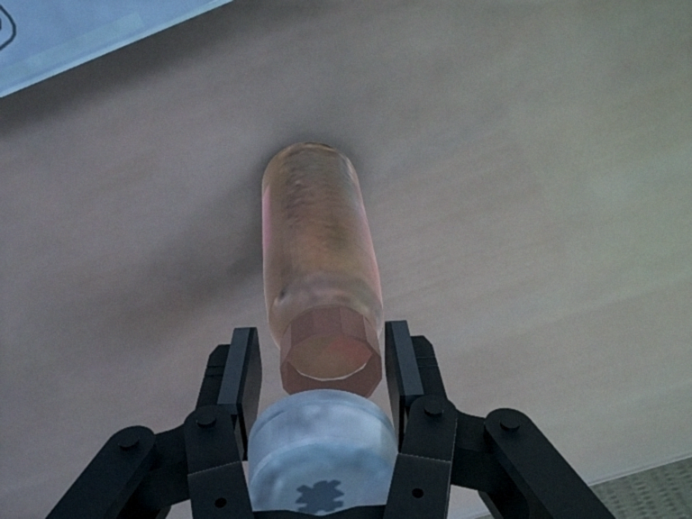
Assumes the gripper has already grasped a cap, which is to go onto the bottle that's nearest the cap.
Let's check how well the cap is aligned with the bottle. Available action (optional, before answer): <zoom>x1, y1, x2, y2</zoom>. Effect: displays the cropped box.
<zoom>130, 169, 480, 519</zoom>
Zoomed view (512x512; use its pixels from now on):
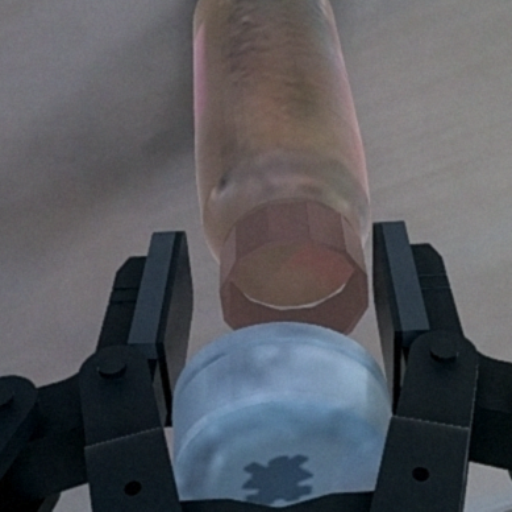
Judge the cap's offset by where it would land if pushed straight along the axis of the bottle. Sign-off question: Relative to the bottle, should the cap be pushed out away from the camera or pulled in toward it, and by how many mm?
Out away from the camera, 7.4 mm
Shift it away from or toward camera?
Away
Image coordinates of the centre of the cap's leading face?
(281, 401)
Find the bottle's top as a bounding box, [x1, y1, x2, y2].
[218, 238, 369, 354]
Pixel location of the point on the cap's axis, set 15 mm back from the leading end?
(283, 467)
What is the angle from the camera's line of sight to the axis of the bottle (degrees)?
41°
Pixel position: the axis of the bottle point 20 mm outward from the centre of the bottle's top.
(299, 362)
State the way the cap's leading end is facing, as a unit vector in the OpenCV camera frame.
[-0.06, -0.51, 0.86]
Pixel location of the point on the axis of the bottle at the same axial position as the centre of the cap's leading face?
(303, 427)
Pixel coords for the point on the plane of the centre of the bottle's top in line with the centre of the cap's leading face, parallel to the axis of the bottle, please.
(276, 275)
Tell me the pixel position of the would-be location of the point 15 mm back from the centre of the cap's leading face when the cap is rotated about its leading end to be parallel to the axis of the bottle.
(283, 467)
